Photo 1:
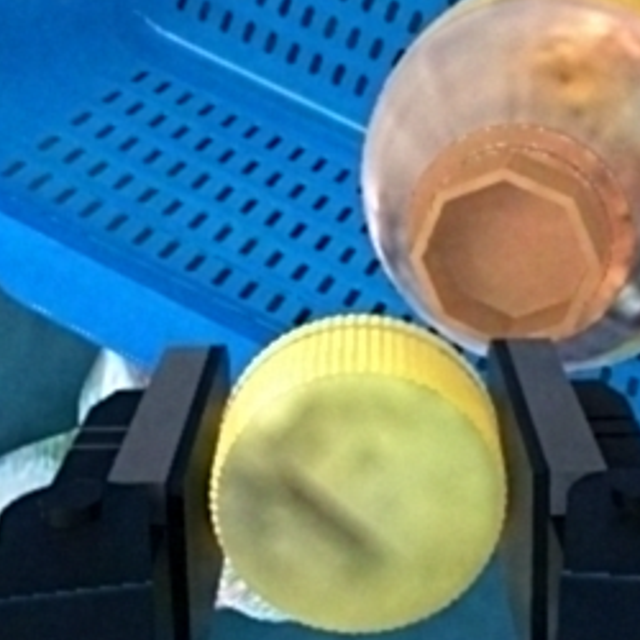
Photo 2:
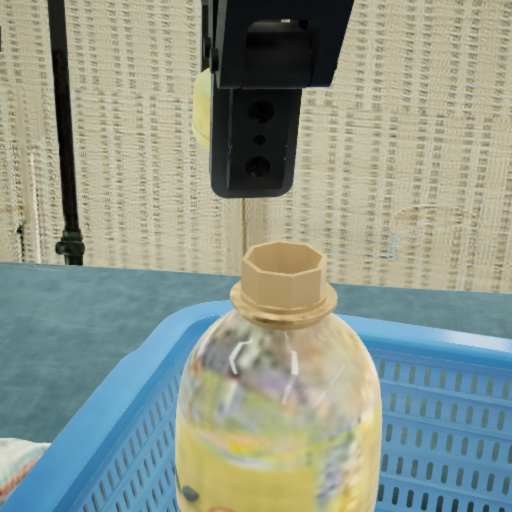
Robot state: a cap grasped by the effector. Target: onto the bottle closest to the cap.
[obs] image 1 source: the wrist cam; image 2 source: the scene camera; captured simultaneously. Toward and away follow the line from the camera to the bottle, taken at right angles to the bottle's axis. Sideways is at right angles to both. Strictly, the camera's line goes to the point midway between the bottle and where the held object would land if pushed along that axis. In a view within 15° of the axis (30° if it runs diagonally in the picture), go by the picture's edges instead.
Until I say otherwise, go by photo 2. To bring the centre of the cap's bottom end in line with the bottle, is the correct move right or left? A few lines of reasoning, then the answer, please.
Leading end at (245, 128), bottle at (284, 257)
Gap along the axis ≈ 35.9 mm
Pushed straight on, it lands at (244, 244)
Its miss has a component of 40.4 px left
Scale that way ≈ 3.39 px/mm
Offset = 40.4 / 3.39 = 11.9 mm
Answer: right
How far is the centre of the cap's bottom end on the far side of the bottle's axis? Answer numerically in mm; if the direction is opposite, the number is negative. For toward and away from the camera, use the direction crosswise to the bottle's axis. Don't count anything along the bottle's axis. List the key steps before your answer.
Photo 2: leading end at (245, 128), bottle at (284, 257)
Photo 1: leading end at (359, 446), bottle at (503, 262)
Let g be the gap along the axis, d the offset away from photo 2's camera, and s the offset to the right in photo 2
s ≈ -11.9 mm
In photo 2 it looks 35.9 mm out along the axis: 0.91 g + 0.42 d + 0.01 s = 35.9
In photo 1 it looks -4.2 mm across the axis (right is positive): -0.95 d - 0.31 s = -4.2
Solving: g = 35.7 mm, d = 8.3 mm
Answer: 8.3
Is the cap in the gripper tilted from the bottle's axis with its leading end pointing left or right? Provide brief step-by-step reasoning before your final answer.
Leading end at (245, 128)
10 mm back along its center line: (247, 97)
If it were straight, that would be at (246, 93)
The difference has a component of 1.4 px right
At about 3.63 px/mm, that's 1.4 / 3.63 = 0.4 mm
Its back end leans asin(0.4 / 10) = 2° that way, so its leading end points left
Answer: left
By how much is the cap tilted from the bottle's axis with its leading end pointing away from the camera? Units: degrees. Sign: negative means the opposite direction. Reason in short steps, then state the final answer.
If it were straight, the cap would be seen about 73° from end-on
It's seen about 58° from end-on
Its back end leans 73 - 58 = 15° closer to the camera, so its leading end points farther from the camera
Answer: 15
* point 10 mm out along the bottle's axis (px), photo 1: (490, 286)
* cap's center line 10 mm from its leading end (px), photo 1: (360, 488)
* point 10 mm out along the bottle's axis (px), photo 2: (285, 225)
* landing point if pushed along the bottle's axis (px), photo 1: (429, 333)
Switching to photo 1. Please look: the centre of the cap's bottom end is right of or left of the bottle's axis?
left
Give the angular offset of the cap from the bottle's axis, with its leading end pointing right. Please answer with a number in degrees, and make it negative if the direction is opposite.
-14
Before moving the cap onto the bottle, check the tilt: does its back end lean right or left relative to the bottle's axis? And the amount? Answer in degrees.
14 degrees right
